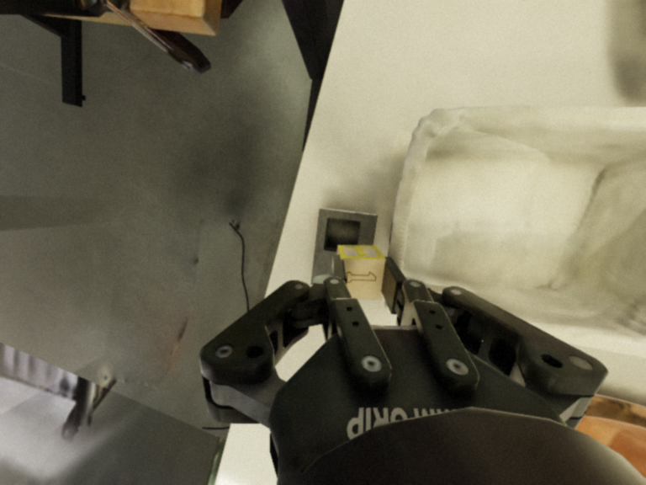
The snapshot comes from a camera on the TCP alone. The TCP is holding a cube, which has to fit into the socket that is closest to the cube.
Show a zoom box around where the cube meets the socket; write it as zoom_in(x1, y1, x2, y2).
zoom_in(300, 200, 420, 320)
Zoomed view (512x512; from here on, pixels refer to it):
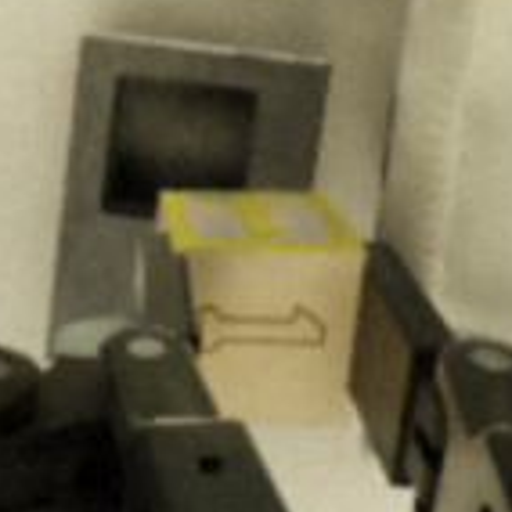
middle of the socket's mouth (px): (177, 153)
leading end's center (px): (237, 269)
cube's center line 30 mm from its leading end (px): (261, 340)
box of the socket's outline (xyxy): [99, 72, 258, 233]
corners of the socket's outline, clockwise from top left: (115, 72), (258, 90), (238, 233), (99, 213)
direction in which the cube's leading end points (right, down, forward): [0.00, -0.29, 0.96]
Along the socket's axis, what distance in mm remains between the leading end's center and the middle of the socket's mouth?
Can't tell exactly when looking along the axis: probably 27 to 51 mm. A side view would settle it.
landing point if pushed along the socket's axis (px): (241, 229)
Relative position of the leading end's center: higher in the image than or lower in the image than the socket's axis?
lower
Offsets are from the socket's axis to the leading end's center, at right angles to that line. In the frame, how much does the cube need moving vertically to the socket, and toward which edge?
16 mm, toward the top edge
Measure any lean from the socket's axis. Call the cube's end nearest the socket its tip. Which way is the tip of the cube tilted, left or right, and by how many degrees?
Left, 9 degrees
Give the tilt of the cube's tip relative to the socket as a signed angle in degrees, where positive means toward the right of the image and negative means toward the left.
-9°
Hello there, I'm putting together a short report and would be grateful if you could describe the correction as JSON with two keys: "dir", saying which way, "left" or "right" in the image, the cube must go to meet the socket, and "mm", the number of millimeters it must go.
{"dir": "left", "mm": 14}
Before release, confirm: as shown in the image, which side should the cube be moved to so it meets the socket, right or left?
Left
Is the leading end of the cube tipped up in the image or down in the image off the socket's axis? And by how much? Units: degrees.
up, 8 degrees
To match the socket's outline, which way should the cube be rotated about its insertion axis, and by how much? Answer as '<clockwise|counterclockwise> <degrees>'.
clockwise 5
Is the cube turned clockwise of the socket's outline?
No.
